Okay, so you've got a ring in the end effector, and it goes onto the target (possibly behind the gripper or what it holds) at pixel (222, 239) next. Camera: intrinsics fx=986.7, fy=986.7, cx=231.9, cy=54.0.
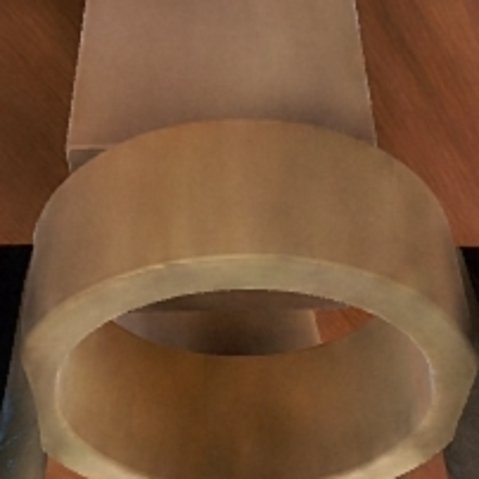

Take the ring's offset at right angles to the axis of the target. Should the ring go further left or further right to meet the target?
left
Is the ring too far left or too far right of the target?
right
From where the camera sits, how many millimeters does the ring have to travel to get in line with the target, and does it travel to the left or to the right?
1.9 mm, to the left
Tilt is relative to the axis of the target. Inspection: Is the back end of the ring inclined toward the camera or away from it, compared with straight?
The back end is inclined 4° toward the camera.
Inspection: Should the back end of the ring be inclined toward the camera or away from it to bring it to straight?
The back end should be inclined 4° away from the camera.
